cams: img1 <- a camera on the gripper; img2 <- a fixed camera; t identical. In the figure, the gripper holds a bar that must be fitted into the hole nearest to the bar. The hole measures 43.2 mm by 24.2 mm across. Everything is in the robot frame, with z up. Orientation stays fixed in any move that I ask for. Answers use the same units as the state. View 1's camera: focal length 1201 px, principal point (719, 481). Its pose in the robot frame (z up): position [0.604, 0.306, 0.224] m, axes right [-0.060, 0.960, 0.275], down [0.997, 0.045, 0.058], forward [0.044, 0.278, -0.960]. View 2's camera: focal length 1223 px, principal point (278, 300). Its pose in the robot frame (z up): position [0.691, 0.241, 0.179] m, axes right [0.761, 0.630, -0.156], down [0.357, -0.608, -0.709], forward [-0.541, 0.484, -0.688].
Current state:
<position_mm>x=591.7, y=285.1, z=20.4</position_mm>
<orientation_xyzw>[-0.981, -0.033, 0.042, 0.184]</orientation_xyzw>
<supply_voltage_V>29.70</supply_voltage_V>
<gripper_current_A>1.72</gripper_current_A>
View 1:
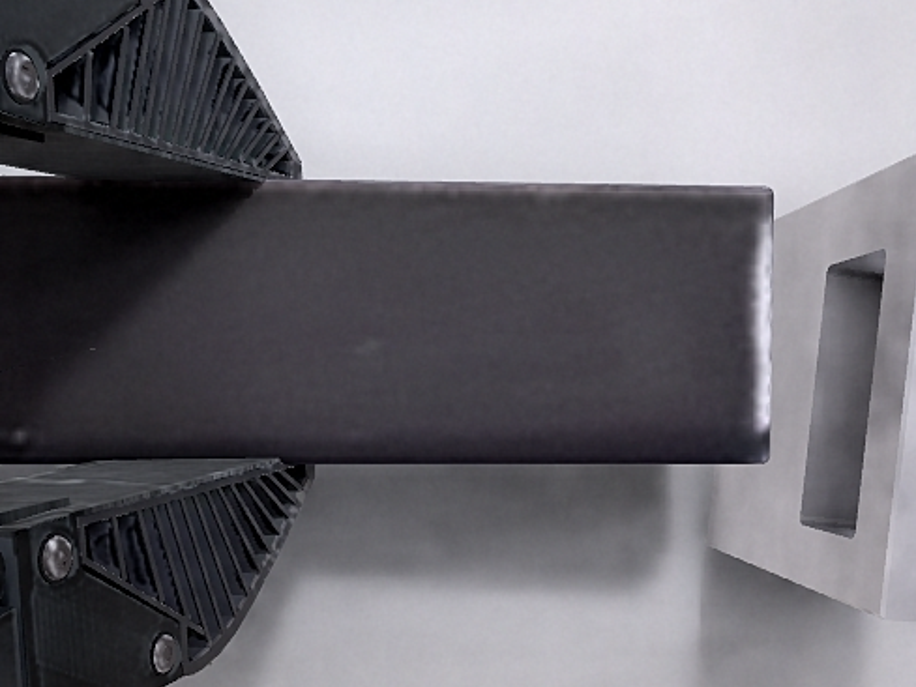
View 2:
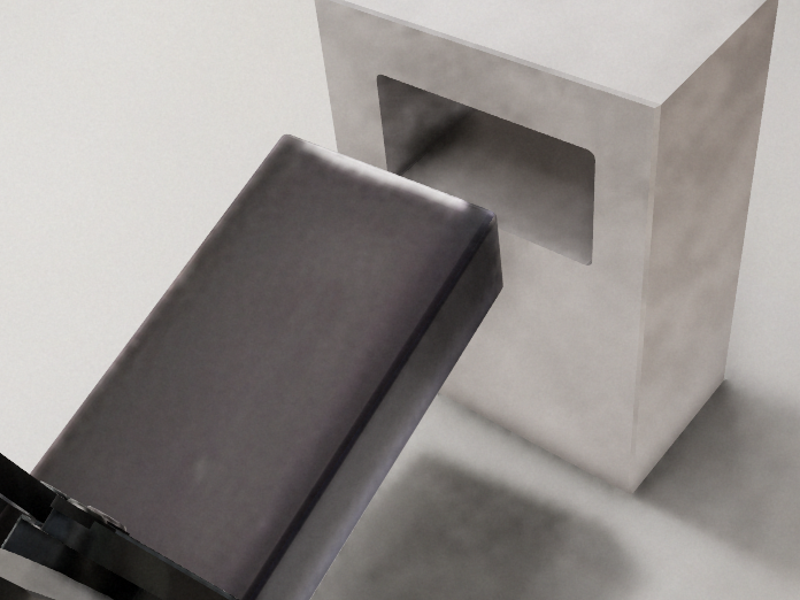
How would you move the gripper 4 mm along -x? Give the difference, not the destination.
x=-4.0, y=0.0, z=0.0
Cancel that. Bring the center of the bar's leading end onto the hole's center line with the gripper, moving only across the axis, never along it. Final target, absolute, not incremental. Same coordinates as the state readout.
x=601.3, y=284.6, z=24.6
